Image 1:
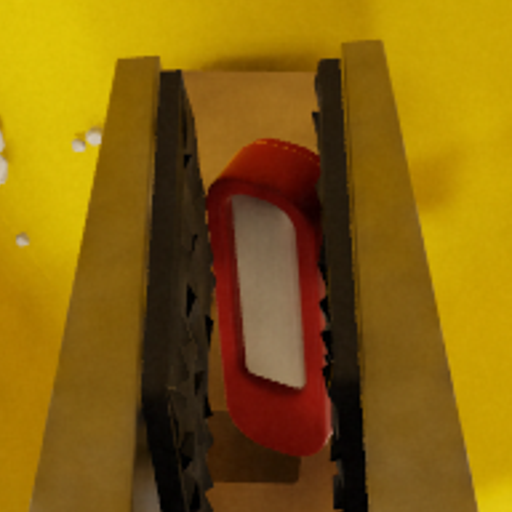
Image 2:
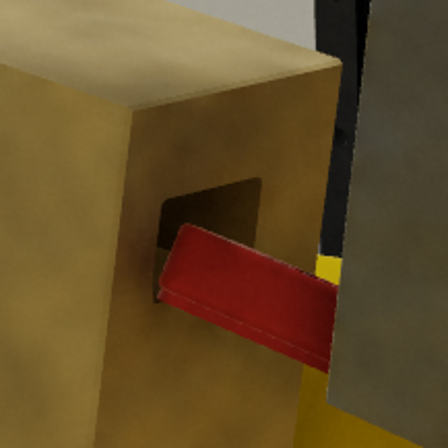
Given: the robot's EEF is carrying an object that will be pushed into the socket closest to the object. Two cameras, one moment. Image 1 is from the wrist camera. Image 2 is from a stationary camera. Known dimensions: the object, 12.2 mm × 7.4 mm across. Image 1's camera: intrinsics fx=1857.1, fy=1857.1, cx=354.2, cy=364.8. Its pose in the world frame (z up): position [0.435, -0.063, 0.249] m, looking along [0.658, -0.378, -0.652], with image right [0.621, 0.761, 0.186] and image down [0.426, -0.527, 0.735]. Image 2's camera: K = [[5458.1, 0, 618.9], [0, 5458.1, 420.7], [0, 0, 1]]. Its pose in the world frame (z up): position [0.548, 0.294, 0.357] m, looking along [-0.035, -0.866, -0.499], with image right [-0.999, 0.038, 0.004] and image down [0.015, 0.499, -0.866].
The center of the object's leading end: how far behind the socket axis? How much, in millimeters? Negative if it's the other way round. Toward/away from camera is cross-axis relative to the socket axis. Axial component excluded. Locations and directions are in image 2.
-5.8

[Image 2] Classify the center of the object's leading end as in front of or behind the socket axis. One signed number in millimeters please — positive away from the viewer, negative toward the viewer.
-5.8

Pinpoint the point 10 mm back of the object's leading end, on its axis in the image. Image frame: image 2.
[266, 300]

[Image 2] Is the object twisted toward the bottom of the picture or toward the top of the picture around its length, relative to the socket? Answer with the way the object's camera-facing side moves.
up

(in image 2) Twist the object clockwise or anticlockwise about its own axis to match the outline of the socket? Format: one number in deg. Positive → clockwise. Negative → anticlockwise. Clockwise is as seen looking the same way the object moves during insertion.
-22

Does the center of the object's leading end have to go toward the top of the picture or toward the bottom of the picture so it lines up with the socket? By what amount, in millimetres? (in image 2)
2.9 mm up

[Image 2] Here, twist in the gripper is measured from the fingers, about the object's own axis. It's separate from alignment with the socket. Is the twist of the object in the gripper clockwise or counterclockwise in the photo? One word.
clockwise

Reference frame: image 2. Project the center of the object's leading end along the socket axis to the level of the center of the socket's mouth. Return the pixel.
[162, 256]

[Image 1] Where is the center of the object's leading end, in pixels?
[291, 430]

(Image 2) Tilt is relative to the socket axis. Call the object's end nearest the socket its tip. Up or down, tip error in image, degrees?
Up 3°

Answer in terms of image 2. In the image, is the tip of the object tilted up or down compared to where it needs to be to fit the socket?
up

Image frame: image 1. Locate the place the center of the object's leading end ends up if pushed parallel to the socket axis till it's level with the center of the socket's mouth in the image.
[292, 444]

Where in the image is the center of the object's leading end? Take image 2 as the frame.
[182, 263]

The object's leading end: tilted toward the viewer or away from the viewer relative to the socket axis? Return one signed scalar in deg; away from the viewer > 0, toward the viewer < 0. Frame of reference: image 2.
-2

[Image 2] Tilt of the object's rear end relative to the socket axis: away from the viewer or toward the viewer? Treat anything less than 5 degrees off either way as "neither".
neither

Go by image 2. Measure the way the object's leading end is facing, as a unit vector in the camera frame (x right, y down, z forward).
[-0.81, -0.35, 0.48]

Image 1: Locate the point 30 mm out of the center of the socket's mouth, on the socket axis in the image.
[214, 258]

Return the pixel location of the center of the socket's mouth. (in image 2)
[206, 239]

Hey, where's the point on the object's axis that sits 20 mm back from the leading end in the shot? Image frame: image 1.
[281, 300]

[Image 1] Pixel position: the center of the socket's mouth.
[234, 446]
